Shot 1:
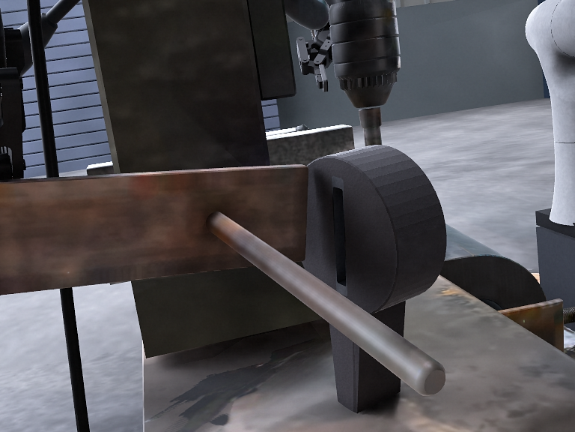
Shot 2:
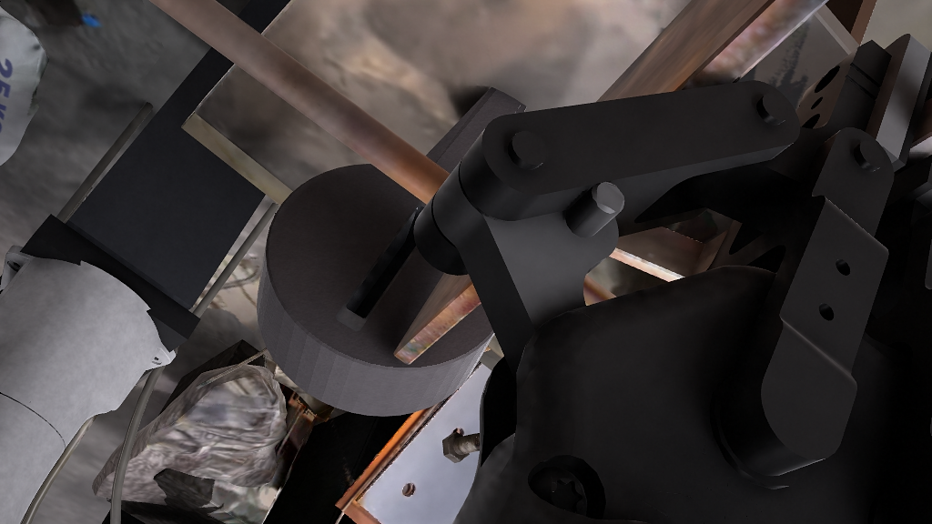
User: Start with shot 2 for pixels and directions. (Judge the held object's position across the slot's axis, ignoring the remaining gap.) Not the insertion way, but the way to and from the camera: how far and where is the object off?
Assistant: 12.9 mm too close to the camera

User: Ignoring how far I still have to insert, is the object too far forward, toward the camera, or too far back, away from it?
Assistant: It's too far forward.

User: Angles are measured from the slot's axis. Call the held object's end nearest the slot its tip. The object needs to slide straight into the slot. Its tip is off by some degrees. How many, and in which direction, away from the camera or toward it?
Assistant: 8 degrees, away from the camera.

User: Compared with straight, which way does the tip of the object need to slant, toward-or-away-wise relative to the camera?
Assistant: Toward the camera

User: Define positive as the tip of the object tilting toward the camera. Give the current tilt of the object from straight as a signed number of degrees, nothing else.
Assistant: -8

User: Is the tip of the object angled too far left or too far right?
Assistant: Too far left

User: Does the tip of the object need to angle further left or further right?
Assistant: Further right

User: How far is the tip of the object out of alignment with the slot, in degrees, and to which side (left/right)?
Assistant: 9 degrees, left

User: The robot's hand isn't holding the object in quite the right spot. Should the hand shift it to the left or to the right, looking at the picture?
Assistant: It should shift it to the left.

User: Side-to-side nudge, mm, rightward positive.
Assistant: -18.5 mm

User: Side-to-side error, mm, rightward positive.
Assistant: 18.5 mm
